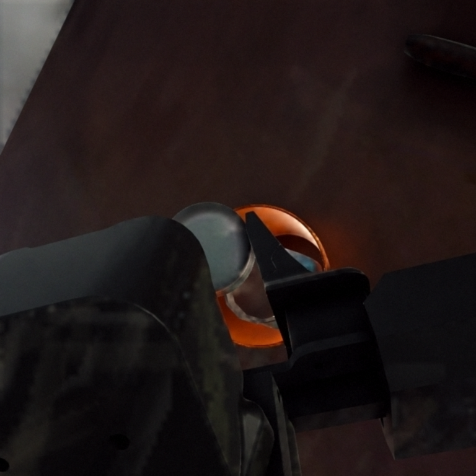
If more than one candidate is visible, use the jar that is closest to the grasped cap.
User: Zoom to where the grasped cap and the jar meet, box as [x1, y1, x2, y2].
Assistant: [80, 80, 340, 340]
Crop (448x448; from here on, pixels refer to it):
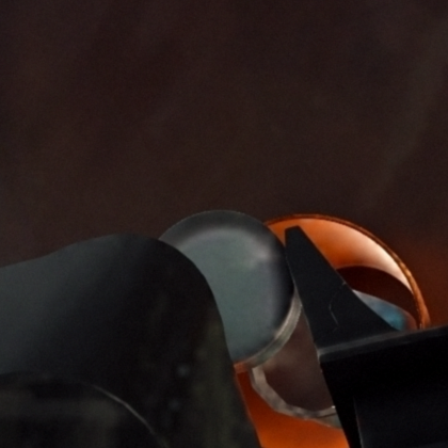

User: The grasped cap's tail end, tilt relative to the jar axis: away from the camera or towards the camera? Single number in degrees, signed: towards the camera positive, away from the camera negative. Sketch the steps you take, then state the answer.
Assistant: Leading end at [225, 297]
10 mm back along its center line: [216, 288]
If it were straight, that would be at [210, 295]
The difference has a component of 4.5 px towards the camera
At about 3.55 px/mm, that's 4.5 / 3.55 = 1.3 mm
Its tail end leans asin(1.3 / 10) = 7° that way, so its leading end points away from the camera
Answer: +7

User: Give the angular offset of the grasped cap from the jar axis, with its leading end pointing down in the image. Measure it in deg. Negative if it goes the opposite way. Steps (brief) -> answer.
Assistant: Leading end at [225, 297]
10 mm back along its center line: [216, 288]
If it were straight, that would be at [210, 295]
The difference has a component of 6.8 px up in the image
At about 3.87 px/mm, that's 6.8 / 3.87 = 1.8 mm
Its tail end leans asin(1.8 / 10) = 10° that way, so its leading end points down in the image
Answer: +10

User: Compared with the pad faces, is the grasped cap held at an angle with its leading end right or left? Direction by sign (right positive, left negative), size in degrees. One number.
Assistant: -1

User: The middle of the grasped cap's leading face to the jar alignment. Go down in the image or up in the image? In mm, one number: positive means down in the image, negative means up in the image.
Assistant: +14.6

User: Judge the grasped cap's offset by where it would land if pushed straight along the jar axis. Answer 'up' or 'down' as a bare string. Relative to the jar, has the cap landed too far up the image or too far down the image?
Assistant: up

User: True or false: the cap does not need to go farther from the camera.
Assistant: True

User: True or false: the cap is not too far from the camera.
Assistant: False
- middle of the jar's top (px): [304, 354]
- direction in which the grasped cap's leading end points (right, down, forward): [0.19, 0.26, 0.95]
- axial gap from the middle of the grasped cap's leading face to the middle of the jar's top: 13.0 mm
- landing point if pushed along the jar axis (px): [243, 299]
